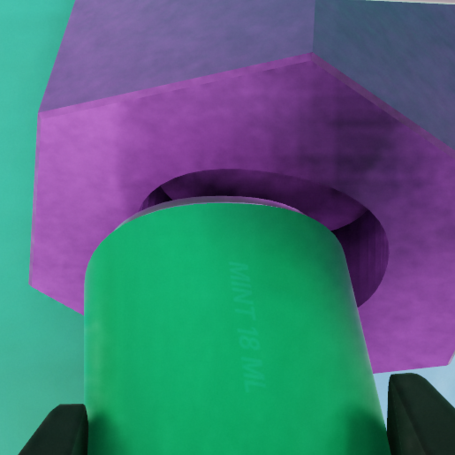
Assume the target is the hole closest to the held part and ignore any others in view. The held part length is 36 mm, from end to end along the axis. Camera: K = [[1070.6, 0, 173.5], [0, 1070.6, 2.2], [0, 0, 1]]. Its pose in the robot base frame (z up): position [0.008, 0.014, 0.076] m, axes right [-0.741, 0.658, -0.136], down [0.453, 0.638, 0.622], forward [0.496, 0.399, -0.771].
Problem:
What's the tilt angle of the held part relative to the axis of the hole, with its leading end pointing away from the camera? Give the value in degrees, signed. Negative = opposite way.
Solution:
+1
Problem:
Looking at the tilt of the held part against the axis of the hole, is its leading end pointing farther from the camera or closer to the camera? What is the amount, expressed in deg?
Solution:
1 deg farther
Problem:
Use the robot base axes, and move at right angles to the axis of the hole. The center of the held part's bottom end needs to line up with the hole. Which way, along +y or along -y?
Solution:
+y
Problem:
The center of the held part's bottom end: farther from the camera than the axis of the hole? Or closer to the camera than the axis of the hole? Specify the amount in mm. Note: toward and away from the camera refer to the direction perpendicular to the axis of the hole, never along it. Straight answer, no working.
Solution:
2.8 mm closer
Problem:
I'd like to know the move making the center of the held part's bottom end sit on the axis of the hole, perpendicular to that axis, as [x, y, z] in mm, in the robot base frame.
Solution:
[-2.2, 5.9, 0.0]
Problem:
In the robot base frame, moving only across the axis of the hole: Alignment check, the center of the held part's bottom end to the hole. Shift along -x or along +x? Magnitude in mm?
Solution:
2.2 mm -x
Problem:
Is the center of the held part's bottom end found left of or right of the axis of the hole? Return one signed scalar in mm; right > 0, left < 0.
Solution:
-5.7
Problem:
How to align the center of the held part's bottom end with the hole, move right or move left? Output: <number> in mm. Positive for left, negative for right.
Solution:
-5.7
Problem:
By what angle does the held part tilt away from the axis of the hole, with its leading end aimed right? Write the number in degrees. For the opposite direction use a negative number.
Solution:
-11
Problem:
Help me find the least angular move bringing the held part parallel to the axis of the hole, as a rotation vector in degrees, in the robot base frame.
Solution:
[7, 9, 0]
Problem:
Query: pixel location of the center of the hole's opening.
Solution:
[258, 251]
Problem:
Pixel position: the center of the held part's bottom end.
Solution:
[211, 253]
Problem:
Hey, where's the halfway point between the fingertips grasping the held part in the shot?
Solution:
[237, 439]
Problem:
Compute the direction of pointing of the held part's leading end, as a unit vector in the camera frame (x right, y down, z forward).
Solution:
[-0.06, -0.62, 0.78]
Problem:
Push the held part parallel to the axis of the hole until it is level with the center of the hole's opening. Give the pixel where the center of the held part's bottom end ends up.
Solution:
[214, 230]
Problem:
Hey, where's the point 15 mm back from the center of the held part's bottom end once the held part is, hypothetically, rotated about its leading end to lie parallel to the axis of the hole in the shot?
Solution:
[196, 363]
